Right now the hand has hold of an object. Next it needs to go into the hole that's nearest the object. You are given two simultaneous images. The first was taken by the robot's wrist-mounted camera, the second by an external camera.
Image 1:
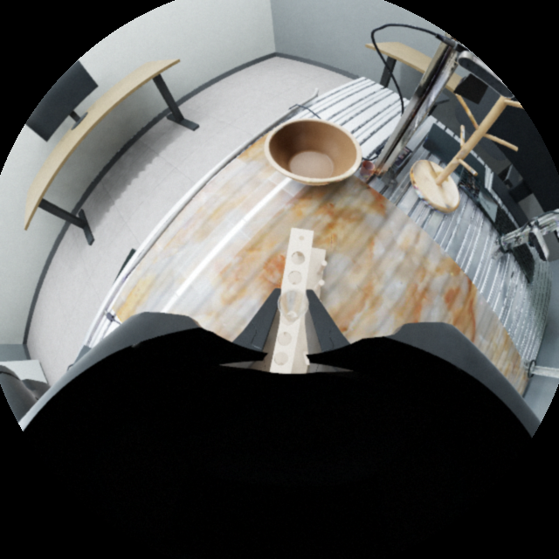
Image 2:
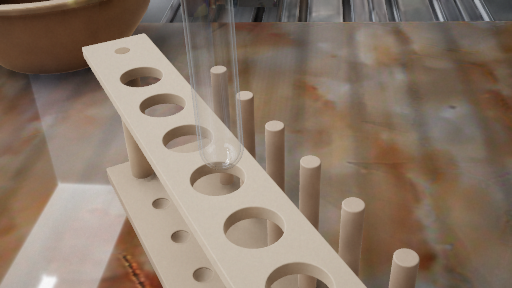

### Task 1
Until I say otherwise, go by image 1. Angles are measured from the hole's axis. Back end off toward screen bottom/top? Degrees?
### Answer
Toward screen top, 3°
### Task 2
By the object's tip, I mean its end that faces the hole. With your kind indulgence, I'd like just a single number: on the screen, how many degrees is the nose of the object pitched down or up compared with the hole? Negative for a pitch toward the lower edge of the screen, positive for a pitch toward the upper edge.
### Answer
-3°
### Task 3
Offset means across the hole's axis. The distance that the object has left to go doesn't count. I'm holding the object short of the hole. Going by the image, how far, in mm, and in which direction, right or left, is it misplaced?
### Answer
4.2 mm, right
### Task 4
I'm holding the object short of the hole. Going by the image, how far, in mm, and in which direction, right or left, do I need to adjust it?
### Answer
4.2 mm, left
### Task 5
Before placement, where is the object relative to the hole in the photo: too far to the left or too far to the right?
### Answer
It's too far to the right.
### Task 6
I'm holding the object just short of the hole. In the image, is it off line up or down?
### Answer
up
